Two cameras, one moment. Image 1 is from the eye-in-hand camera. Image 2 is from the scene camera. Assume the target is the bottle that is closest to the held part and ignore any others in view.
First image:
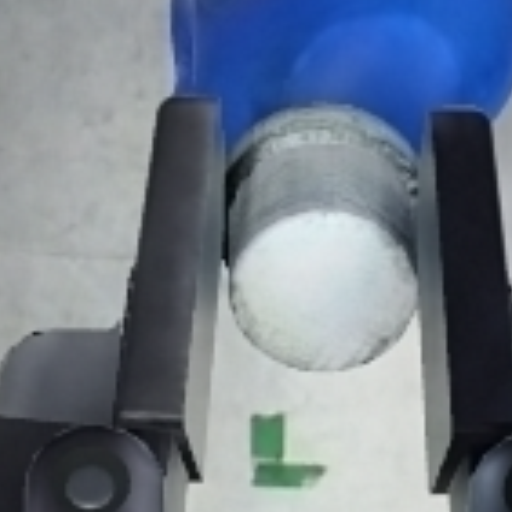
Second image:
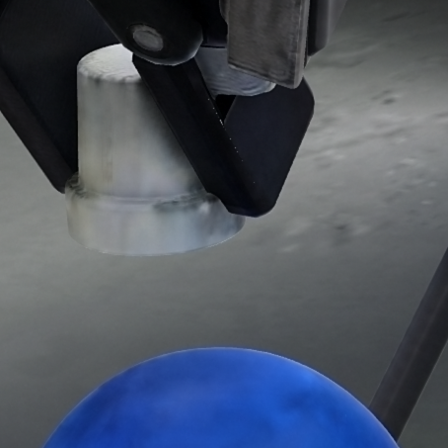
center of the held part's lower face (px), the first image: (321, 199)
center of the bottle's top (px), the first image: (354, 131)
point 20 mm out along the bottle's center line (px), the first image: (363, 199)
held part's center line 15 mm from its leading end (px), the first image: (322, 254)
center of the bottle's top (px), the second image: (197, 362)
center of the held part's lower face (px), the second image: (157, 226)
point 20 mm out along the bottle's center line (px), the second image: (186, 235)
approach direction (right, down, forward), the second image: [0.06, 0.90, 0.43]
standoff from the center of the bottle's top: 20.5 mm
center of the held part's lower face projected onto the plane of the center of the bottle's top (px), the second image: (168, 356)
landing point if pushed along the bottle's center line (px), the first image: (318, 130)
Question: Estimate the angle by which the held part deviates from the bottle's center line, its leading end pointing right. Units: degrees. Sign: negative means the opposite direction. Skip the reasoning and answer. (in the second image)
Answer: -1
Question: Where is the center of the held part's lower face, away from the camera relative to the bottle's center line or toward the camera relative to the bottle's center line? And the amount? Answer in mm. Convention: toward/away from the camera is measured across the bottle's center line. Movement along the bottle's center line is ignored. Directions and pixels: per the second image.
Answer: away, 3.0 mm
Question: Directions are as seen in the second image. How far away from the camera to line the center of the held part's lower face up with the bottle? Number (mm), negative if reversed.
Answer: -3.0
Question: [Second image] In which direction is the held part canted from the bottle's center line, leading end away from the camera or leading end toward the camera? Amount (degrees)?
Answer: toward, 4°
